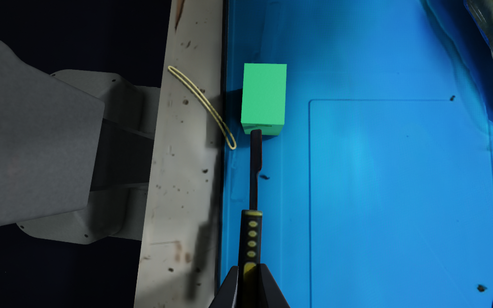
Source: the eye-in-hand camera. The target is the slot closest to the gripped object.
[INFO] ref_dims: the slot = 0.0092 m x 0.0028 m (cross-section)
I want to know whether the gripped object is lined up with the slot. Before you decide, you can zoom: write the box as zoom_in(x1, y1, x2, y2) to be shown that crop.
zoom_in(200, 100, 300, 200)
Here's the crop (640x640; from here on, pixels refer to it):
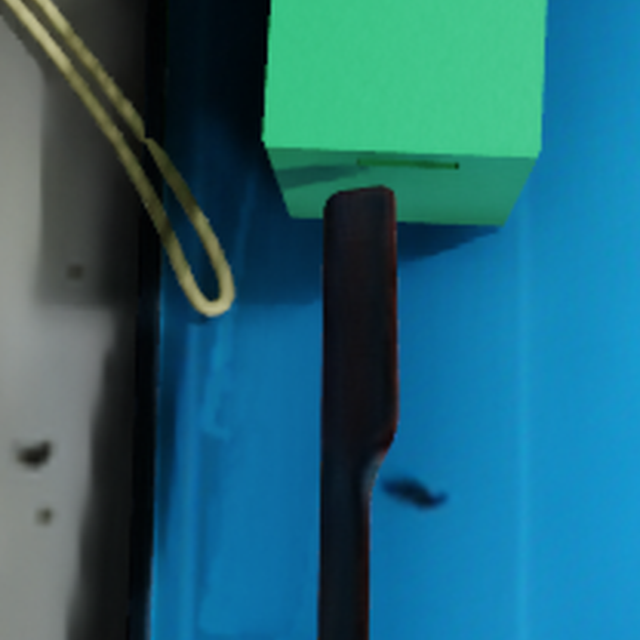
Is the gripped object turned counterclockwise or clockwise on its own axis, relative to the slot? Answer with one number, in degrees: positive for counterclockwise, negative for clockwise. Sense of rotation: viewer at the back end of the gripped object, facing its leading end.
-3
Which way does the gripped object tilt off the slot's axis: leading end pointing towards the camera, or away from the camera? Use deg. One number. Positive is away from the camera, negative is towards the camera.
7
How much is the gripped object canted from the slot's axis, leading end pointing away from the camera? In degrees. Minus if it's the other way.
7
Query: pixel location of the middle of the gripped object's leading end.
(362, 185)
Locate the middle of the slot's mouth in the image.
(407, 163)
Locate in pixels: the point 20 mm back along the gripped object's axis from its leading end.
(350, 407)
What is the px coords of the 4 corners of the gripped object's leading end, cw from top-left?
(328, 181), (396, 185), (396, 189), (328, 185)
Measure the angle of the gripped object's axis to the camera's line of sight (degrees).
70
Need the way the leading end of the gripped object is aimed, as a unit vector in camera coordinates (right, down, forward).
[0.06, -0.97, 0.22]
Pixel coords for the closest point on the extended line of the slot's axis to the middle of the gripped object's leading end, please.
(406, 188)
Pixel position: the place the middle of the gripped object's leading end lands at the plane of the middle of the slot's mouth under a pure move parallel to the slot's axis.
(363, 160)
